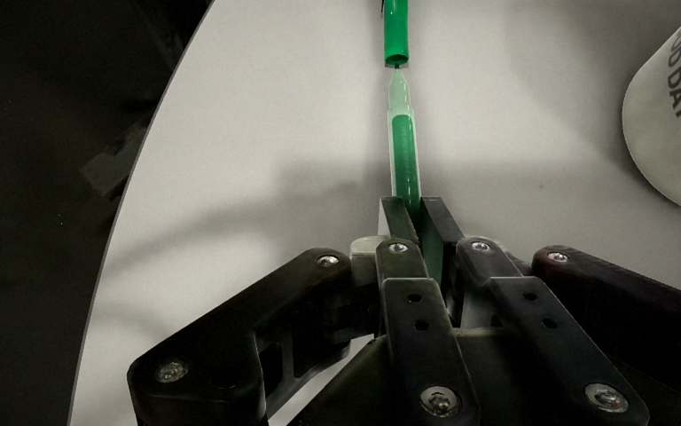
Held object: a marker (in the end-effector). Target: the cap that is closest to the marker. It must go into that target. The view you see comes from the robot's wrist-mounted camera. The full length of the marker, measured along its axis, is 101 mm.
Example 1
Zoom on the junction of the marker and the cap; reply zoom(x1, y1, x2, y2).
zoom(340, 20, 440, 120)
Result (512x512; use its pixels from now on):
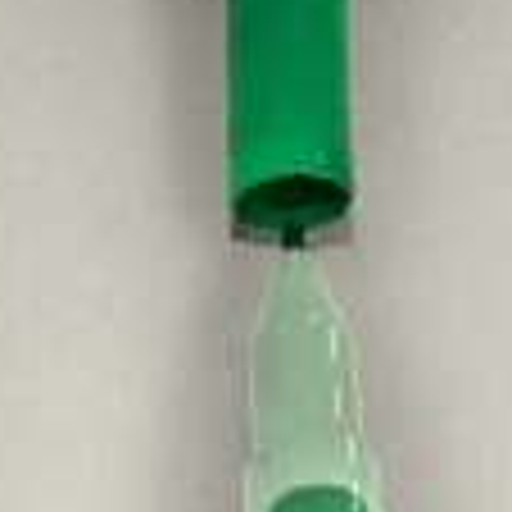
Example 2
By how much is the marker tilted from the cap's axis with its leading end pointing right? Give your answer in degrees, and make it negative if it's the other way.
-1
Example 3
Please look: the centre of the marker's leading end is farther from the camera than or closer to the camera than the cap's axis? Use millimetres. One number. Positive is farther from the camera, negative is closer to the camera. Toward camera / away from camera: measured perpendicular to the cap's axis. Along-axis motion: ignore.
0.8
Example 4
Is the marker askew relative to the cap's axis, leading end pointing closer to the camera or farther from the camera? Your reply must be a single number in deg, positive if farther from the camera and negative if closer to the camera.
14
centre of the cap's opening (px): [291, 203]
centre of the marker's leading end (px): [290, 211]
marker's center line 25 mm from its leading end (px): [310, 469]
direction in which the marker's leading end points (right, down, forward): [-0.01, -0.91, 0.41]
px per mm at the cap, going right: 12.5
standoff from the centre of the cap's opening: 0.3 mm
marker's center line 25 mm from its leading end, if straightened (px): [306, 507]
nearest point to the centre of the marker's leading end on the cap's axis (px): [291, 206]
